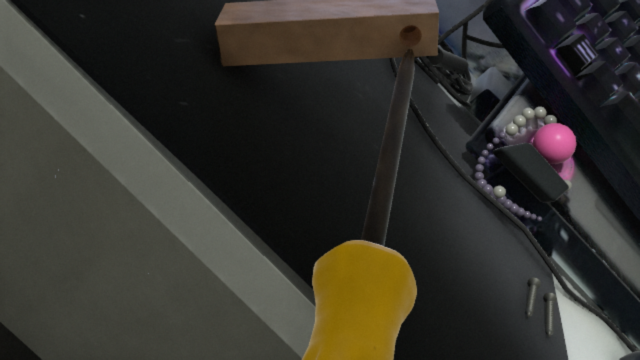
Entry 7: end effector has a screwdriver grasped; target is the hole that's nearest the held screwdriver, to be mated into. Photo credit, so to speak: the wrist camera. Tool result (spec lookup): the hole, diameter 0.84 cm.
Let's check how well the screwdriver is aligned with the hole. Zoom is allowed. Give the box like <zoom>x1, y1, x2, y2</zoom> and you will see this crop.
<zoom>360, 10, 460, 110</zoom>
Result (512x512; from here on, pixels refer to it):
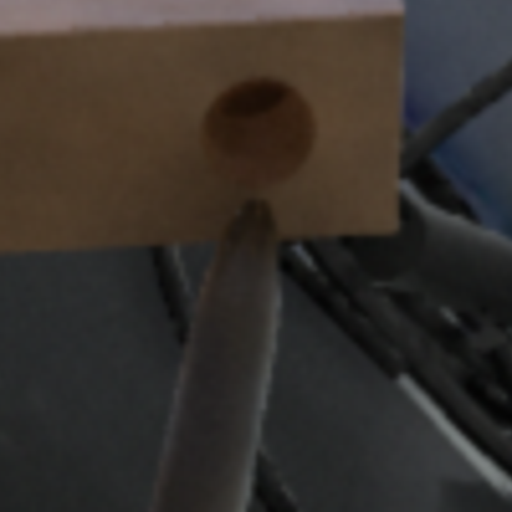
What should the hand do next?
Tilt the screwdriver's back end 10 degrees right and 4 degrees toward the camera, pivoting on its leading end. Move the screwdriver 5.3 mm toward the camera. Then slide it straight in.
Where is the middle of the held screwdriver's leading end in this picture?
(258, 206)
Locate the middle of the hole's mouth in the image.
(258, 133)
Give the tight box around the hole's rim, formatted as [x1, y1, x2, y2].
[200, 78, 316, 188]
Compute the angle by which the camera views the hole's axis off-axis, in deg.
22
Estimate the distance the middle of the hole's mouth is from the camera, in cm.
24.3 cm
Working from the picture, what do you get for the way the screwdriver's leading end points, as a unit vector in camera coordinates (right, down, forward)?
[0.20, -0.64, 0.74]
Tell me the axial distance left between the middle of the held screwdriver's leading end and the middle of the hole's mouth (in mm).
0.6
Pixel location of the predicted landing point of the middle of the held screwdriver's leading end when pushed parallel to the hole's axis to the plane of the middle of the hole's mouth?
(257, 203)
